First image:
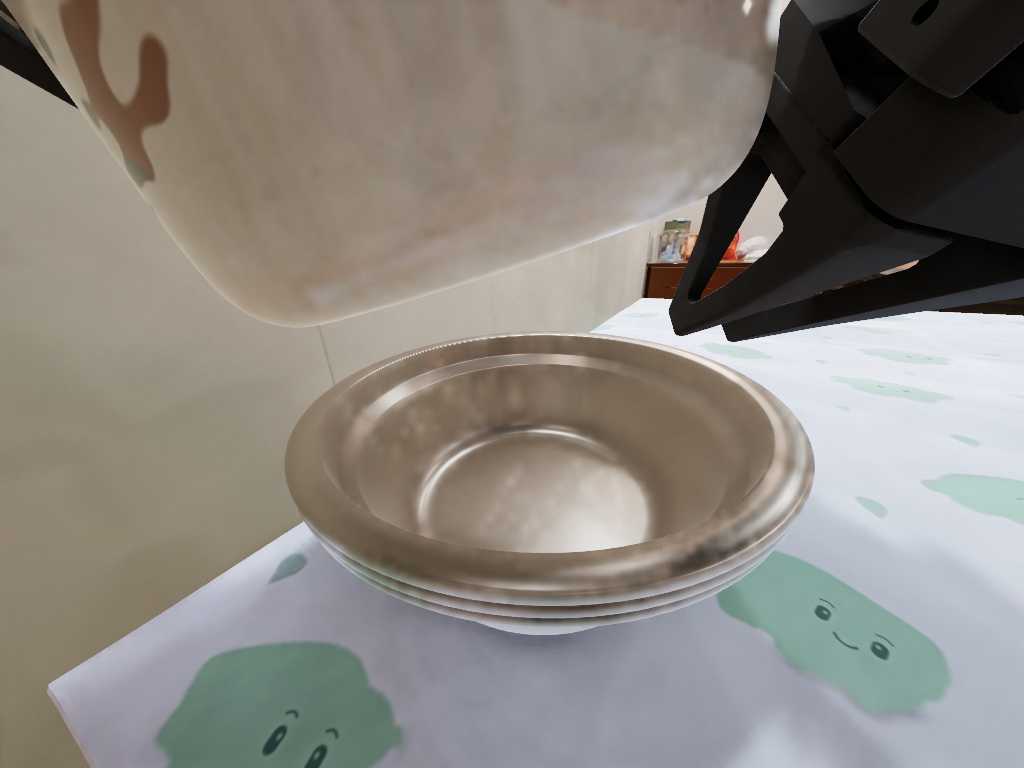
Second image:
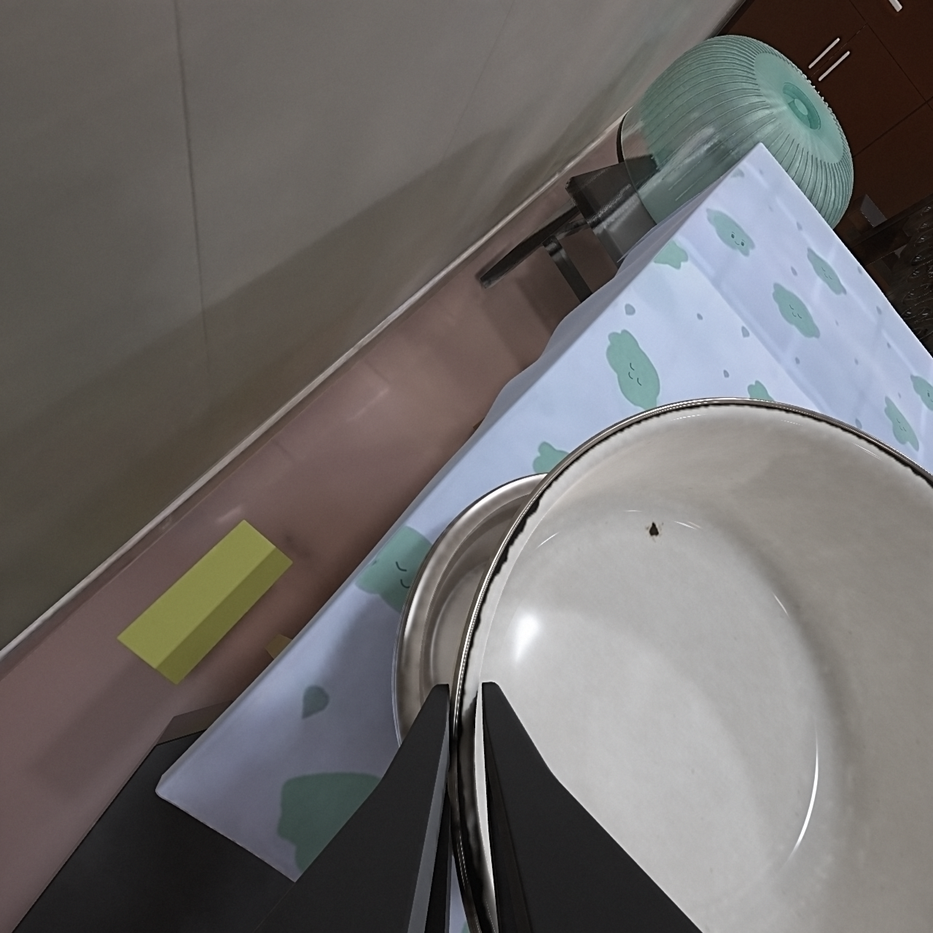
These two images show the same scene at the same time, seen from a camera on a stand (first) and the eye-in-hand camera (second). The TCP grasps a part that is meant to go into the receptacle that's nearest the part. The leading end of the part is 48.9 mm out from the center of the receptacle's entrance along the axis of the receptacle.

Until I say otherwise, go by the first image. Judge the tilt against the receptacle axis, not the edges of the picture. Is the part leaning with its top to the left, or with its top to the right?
Top to the left
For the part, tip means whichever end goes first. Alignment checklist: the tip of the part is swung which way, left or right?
right
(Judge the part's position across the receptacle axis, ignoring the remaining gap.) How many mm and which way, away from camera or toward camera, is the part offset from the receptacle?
9 mm toward the camera.
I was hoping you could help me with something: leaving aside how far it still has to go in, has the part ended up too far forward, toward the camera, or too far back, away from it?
forward
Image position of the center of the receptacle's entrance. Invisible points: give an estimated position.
(532, 382)
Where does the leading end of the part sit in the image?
(494, 263)
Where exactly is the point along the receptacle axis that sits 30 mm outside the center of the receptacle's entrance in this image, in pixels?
(531, 312)
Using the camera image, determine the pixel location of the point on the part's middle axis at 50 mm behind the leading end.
(441, 83)
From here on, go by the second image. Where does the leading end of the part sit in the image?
(651, 700)
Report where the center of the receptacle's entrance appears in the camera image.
(591, 664)
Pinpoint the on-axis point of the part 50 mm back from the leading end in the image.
(758, 725)
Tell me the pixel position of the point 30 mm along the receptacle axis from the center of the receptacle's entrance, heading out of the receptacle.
(639, 671)
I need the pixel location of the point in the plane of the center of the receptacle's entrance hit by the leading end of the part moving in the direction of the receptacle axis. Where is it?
(566, 683)
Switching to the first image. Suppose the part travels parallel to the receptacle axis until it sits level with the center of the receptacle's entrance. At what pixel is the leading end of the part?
(502, 392)
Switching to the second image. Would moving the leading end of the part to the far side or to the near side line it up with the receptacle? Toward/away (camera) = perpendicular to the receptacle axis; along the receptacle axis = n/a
far side
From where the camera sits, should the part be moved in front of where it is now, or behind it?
behind
